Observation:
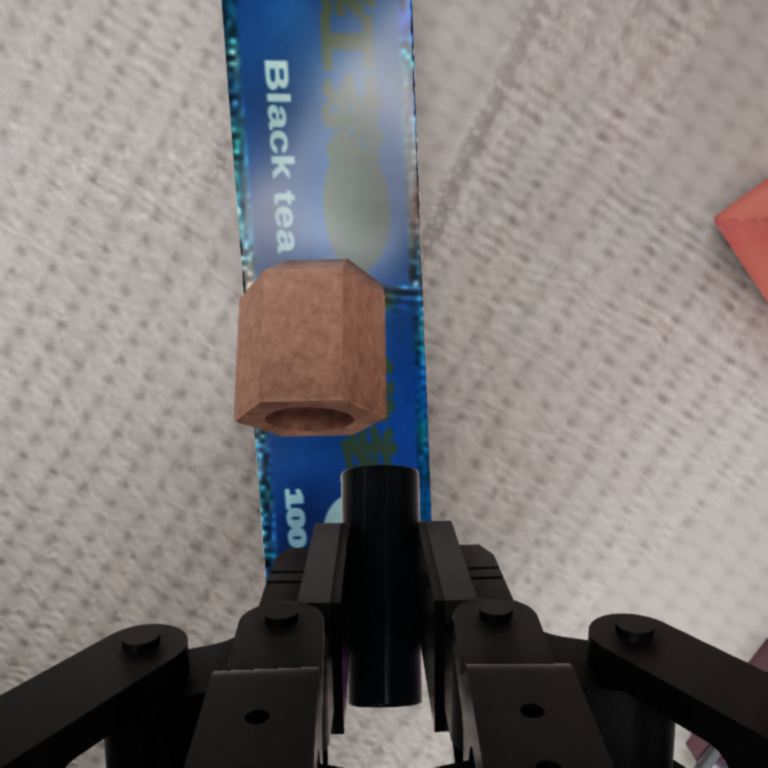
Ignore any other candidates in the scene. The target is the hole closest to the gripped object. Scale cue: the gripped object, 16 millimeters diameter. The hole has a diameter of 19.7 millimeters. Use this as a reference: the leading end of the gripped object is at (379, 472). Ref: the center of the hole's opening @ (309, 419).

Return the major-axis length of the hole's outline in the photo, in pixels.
89
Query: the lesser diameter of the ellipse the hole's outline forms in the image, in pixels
23
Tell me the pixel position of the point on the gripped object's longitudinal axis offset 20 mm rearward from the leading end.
(382, 572)
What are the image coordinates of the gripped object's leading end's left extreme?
(340, 472)
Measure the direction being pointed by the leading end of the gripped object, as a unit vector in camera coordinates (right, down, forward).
[-0.02, -0.95, 0.30]
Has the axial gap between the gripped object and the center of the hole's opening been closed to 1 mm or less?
No
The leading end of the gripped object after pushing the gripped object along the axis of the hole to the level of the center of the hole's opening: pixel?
(379, 405)
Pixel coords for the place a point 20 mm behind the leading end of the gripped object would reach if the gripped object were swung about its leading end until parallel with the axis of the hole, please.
(381, 572)
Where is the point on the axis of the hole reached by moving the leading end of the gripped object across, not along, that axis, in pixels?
(308, 482)
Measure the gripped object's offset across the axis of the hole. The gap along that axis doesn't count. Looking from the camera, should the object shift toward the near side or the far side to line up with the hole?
Far side
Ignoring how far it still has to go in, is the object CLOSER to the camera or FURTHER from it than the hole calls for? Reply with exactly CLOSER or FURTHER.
CLOSER
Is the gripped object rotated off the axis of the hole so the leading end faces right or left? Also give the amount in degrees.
1° left
